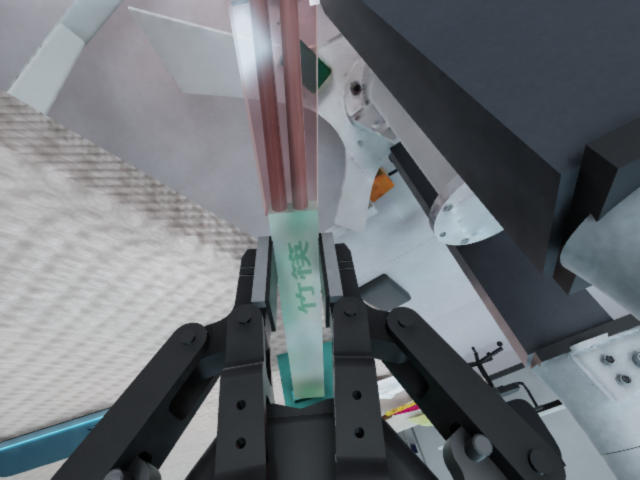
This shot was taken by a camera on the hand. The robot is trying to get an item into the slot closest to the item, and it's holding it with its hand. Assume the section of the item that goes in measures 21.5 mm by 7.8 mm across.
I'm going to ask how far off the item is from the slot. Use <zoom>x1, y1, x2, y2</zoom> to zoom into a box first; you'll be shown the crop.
<zoom>260, 330, 360, 430</zoom>
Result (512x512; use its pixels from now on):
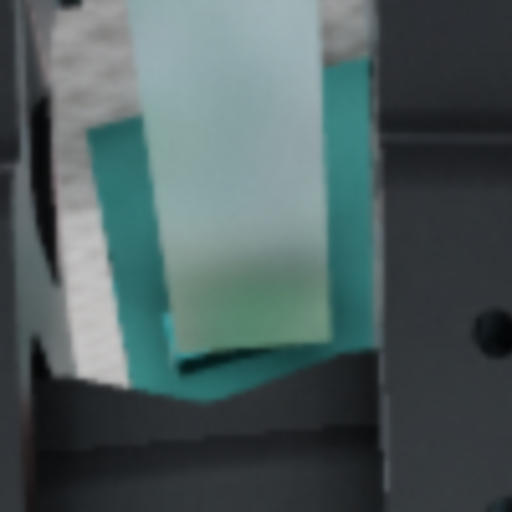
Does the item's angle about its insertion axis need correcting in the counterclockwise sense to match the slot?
Yes.
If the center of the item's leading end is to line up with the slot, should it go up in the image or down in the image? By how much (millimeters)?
0 mm
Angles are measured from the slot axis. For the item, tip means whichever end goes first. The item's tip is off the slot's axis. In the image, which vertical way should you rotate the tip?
Up
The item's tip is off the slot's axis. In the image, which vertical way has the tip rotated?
Down
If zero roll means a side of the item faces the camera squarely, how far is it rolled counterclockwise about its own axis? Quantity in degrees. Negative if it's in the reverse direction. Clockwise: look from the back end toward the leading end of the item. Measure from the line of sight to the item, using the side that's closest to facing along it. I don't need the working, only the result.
-2.3
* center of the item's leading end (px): x=252, y=320
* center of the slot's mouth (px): x=245, y=324
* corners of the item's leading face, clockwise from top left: x=176, y=300, x=325, y=286, x=330, y=341, x=176, y=355
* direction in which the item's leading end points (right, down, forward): [0.02, 0.79, 0.61]
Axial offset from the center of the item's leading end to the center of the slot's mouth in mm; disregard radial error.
Unclear from nearly end-on: roughly 0 to 26 mm. A look from the side would help.
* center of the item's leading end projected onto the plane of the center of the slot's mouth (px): x=253, y=325
